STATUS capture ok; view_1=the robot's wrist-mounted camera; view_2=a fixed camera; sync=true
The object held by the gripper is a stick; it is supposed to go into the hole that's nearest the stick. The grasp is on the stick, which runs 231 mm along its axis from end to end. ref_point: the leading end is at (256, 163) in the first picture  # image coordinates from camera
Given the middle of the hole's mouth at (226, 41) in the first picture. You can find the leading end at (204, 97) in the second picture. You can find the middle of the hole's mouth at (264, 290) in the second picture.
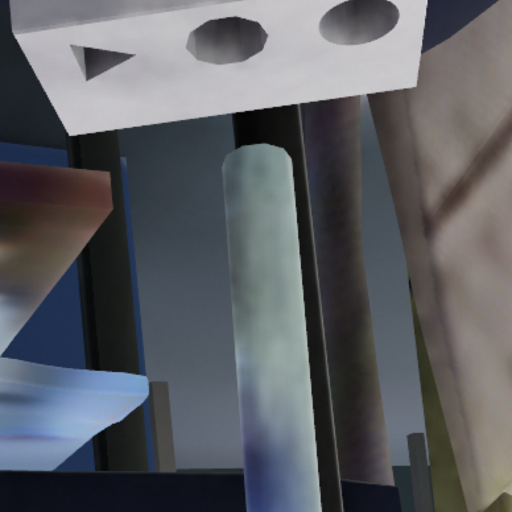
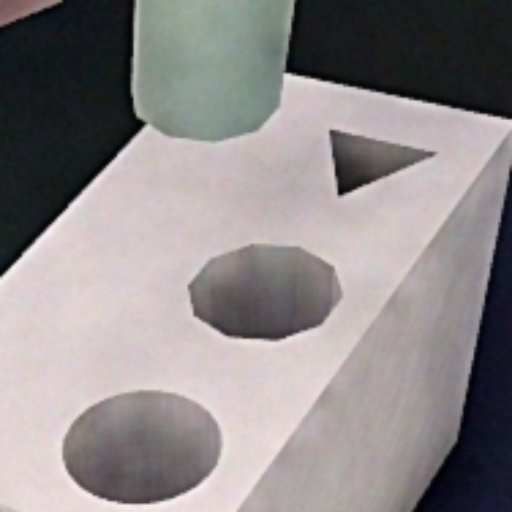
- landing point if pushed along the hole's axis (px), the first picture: (245, 53)
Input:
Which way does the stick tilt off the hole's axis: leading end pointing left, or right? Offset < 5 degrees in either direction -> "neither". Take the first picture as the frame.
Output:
neither
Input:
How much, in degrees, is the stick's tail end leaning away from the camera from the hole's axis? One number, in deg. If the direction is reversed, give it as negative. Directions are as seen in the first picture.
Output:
-5.7
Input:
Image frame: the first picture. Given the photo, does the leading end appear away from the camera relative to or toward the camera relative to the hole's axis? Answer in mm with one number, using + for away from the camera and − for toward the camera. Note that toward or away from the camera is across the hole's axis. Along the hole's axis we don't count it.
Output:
4.6
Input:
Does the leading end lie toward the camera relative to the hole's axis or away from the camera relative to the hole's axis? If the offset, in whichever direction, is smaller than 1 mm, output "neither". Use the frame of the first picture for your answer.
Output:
away
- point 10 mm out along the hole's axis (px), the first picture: (232, 93)
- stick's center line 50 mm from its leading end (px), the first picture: (276, 421)
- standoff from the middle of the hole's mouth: 21.4 mm
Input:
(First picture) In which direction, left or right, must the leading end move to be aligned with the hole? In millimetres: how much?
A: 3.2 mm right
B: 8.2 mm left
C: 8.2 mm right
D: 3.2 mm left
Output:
D
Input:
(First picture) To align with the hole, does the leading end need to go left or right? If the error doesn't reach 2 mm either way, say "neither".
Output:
left
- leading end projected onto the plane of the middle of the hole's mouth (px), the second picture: (207, 295)
